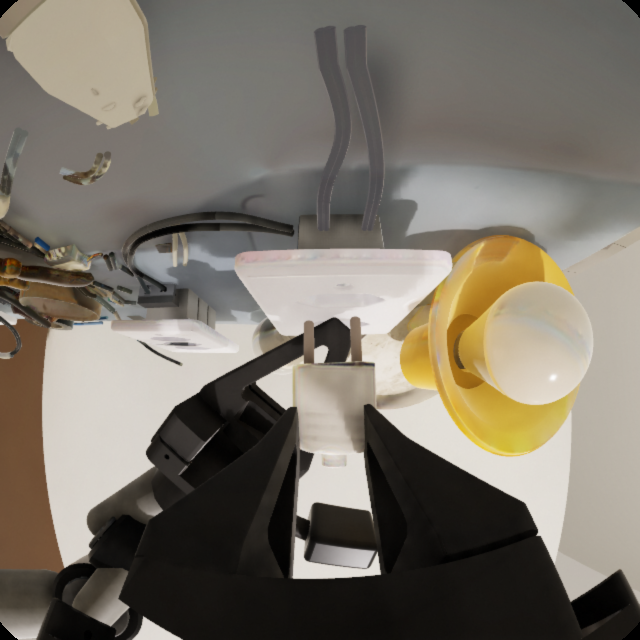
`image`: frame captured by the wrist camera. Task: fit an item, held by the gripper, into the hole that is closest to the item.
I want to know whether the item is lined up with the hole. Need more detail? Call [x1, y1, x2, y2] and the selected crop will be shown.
[210, 170, 500, 460]
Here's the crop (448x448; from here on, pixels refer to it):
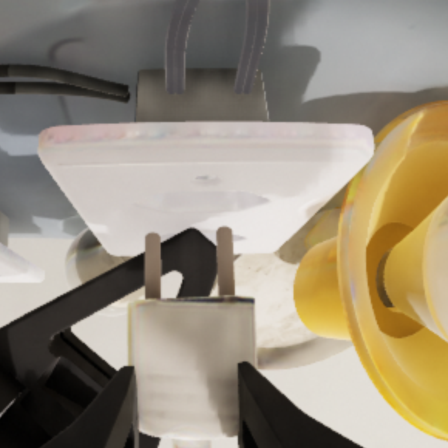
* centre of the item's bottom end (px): (187, 229)
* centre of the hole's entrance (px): (203, 202)
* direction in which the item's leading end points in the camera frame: [-0.01, -0.97, 0.24]
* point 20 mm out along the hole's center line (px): (205, 274)
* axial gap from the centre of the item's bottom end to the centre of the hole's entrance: 8.4 mm
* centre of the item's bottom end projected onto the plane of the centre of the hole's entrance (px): (186, 199)
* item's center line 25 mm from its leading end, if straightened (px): (189, 323)
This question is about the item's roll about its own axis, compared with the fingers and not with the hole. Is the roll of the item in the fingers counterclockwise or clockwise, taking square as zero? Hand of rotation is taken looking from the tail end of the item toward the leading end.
counterclockwise
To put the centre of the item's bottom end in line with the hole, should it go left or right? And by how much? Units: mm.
4.5 mm right
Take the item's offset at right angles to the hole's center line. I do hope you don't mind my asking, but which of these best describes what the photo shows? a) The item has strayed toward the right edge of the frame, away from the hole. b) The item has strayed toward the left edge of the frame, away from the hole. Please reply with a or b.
b
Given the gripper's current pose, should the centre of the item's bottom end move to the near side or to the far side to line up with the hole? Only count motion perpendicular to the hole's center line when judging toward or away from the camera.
far side
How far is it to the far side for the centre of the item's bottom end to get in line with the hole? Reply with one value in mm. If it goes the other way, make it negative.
3.3
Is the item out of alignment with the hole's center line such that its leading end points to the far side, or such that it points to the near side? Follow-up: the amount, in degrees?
0 degrees
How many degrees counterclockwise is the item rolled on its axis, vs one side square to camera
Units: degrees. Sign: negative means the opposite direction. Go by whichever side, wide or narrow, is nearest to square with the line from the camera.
14
